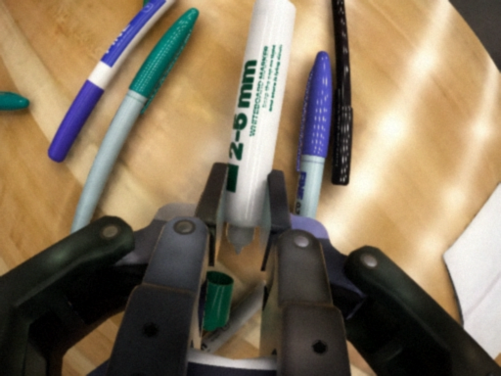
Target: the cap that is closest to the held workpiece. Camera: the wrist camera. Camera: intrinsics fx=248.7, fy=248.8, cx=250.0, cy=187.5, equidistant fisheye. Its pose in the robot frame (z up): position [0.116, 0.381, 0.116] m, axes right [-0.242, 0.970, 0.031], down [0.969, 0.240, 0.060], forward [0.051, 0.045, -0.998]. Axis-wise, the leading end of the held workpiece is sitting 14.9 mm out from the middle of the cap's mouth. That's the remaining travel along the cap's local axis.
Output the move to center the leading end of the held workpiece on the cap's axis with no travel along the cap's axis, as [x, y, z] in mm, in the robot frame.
[0.0, -5.8, -3.4]
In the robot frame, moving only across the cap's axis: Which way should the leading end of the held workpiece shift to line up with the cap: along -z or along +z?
-z
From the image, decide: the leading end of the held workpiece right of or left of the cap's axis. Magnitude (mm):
Right, 6 mm
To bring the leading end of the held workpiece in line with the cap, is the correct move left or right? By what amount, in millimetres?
Left, 6 mm
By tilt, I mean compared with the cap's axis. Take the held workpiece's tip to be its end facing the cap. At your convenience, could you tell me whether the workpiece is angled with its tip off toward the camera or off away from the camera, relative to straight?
Away
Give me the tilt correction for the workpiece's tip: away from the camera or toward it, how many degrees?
Toward the camera, 8°
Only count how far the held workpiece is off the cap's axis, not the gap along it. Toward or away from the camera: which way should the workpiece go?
Away from the camera
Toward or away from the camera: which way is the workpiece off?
Toward the camera
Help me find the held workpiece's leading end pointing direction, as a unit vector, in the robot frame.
[0.99, 0.10, -0.13]
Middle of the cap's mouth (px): [218, 278]
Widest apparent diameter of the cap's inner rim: 30 px
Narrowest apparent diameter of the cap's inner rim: 13 px
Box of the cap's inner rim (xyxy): [203, 271, 232, 285]
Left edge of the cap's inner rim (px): [203, 274]
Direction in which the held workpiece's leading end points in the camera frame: [-0.15, 0.97, 0.19]
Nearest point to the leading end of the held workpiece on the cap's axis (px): [225, 248]
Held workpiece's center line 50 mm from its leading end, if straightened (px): [266, 139]
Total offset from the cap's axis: 7 mm
